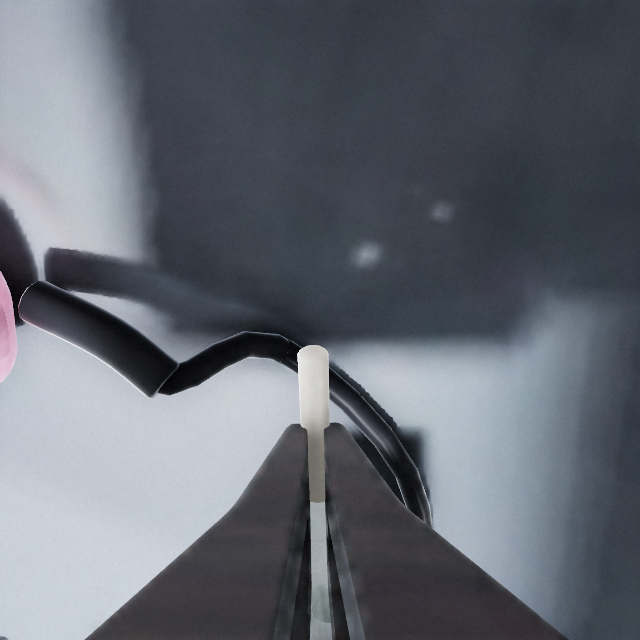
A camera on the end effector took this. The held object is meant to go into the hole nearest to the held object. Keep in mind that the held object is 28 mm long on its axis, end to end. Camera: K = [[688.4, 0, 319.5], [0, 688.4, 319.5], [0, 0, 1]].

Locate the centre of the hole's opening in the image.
[332, 601]

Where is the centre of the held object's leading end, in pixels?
[317, 495]

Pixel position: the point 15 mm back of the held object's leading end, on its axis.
[315, 422]

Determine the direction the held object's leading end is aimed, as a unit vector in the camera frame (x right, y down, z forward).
[0.02, 0.88, 0.47]

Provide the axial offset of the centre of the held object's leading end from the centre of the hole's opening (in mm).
26.2

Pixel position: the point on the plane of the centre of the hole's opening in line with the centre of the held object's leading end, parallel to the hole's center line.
[328, 603]

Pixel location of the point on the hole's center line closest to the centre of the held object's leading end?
[321, 493]

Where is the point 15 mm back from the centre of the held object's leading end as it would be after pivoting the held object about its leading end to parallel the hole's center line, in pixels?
[310, 422]

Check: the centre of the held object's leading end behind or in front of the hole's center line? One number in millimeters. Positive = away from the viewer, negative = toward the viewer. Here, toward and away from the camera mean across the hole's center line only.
-0.3

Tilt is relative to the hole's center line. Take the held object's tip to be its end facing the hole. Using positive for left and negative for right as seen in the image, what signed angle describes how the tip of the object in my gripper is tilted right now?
3°

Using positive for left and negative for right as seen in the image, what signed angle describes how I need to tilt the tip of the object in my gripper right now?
-3°

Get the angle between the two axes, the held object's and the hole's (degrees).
3
